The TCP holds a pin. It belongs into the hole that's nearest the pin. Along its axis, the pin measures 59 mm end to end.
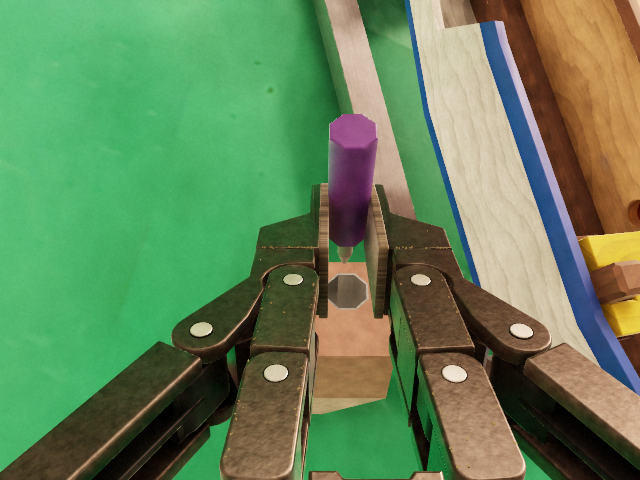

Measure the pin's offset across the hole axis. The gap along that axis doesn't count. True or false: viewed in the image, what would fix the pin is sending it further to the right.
True

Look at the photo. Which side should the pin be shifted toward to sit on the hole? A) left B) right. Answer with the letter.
B

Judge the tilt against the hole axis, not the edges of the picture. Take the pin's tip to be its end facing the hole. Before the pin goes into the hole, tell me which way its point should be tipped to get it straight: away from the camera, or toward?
Toward

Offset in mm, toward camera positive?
-3.2 mm

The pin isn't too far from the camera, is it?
Yes, it is.

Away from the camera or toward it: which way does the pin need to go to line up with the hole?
toward
